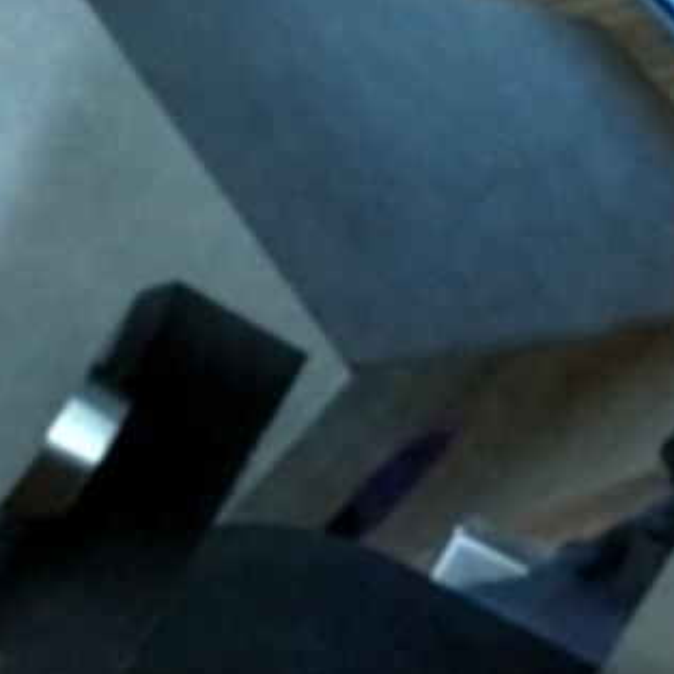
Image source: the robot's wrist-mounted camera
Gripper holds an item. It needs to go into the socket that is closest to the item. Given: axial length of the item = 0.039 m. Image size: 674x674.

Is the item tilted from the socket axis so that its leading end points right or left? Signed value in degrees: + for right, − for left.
-26

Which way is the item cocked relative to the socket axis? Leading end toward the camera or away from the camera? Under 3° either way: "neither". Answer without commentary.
Toward

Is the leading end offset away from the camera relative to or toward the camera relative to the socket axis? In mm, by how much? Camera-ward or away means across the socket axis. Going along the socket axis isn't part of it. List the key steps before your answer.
Leading end at [434, 562], socket at [380, 494]
Gap along the axis ≈ 6.0 mm
Pushed straight in, it lands at [385, 492]
Its miss has a component of 1.3 px away from the camera
Scale that way ≈ 3.96 px/mm
Offset = 1.3 / 3.96 = 0.3 mm
Answer: Away, 0.3 mm
